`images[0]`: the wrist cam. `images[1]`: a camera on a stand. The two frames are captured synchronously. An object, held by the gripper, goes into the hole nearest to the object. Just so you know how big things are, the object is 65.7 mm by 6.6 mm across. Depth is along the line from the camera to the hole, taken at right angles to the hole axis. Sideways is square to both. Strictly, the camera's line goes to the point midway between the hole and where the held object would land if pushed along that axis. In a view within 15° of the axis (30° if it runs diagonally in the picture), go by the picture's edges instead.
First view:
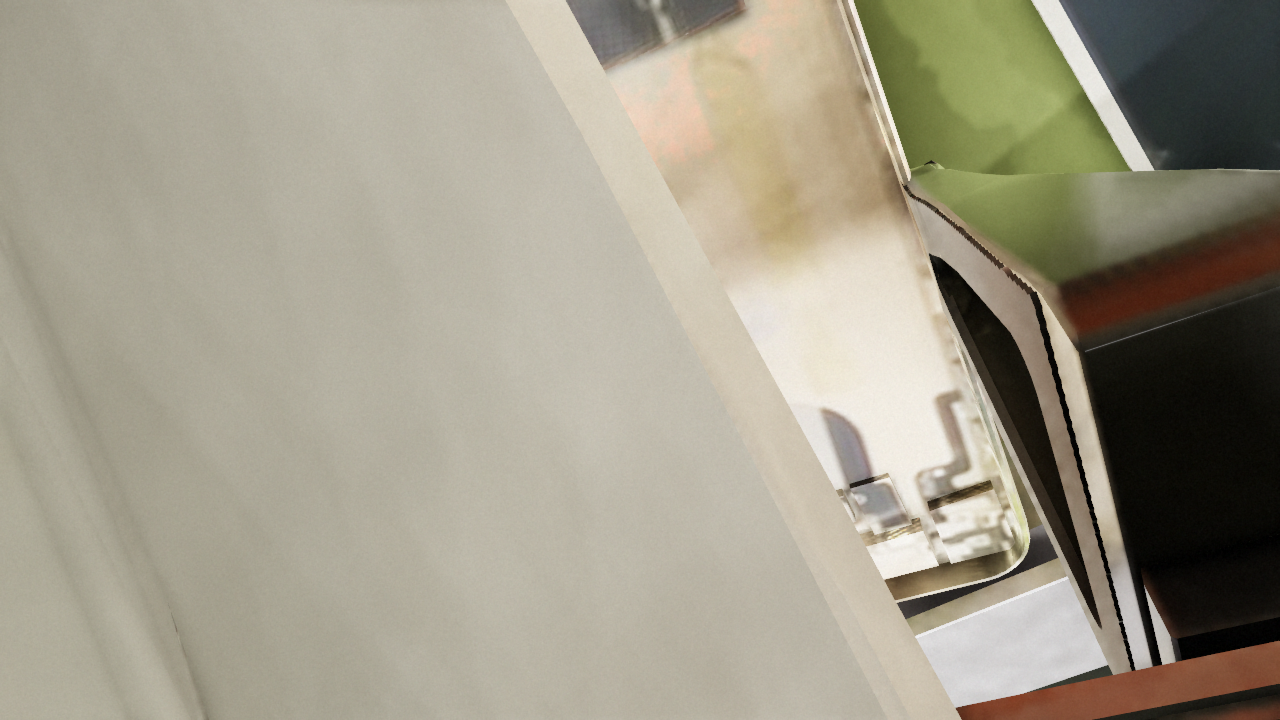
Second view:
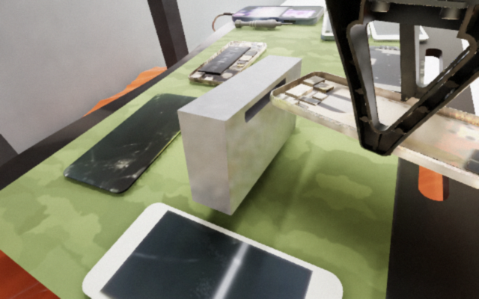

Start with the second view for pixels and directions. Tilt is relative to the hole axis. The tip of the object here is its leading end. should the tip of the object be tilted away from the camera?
no
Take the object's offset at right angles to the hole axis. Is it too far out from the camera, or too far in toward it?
Too far out from the camera, 25 mm.
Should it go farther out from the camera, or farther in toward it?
Farther in toward the camera, 25 mm.
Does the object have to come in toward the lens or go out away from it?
in
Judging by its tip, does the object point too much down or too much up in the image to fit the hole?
up
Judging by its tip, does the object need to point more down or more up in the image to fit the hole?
down
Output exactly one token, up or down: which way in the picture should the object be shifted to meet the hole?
down
